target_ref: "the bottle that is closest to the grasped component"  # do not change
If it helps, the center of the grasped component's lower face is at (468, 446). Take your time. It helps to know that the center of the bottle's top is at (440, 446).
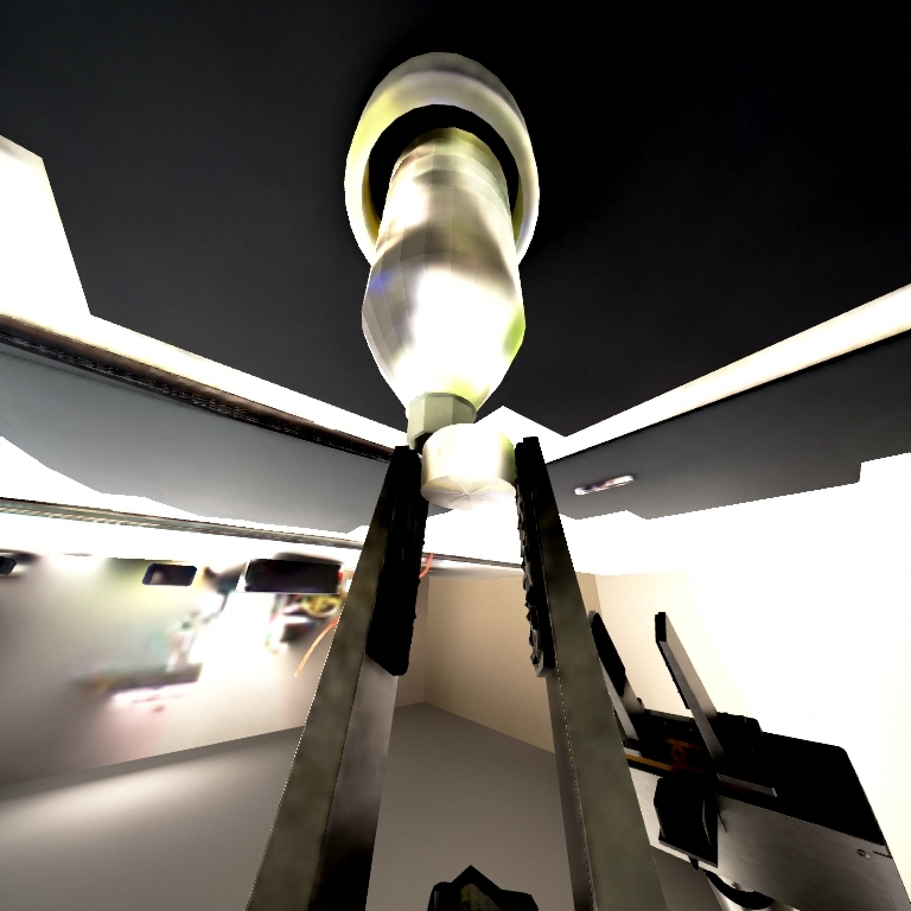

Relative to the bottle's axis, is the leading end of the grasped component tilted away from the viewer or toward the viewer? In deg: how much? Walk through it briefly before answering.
If it were straight, the grasped component would be seen about 62° from end-on
It's seen about 59° from end-on
Its tail end leans 62 - 59 = 3° toward the viewer, so its leading end points away from the viewer
Answer: Away, 3 degrees
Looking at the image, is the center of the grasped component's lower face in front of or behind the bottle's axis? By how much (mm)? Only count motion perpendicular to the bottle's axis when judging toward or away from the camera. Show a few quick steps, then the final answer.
Leading end at (468, 446), bottle at (440, 446)
Gap along the axis ≈ 3.4 mm
Pushed straight on, it lands at (468, 437)
Its miss has a component of 9.3 px toward the viewer
Scale that way ≈ 1.46 px/mm
Offset = 9.3 / 1.46 = 6.4 mm
Answer: In front, 6.4 mm
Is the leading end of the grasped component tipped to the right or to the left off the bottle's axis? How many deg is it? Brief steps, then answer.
Leading end at (468, 446)
10 mm back along its center line: (468, 474)
If it were straight, that would be at (468, 475)
The difference has a component of 0.7 px to the left
At about 3.27 px/mm, that's 0.7 / 3.27 = 0.2 mm
Its tail end leans asin(0.2 / 10) = 1° that way, so its leading end points to the right
Answer: Right, 1 degree
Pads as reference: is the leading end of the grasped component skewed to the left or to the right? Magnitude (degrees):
Right, 1 degree
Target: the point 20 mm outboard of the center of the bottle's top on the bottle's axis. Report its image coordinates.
(438, 502)
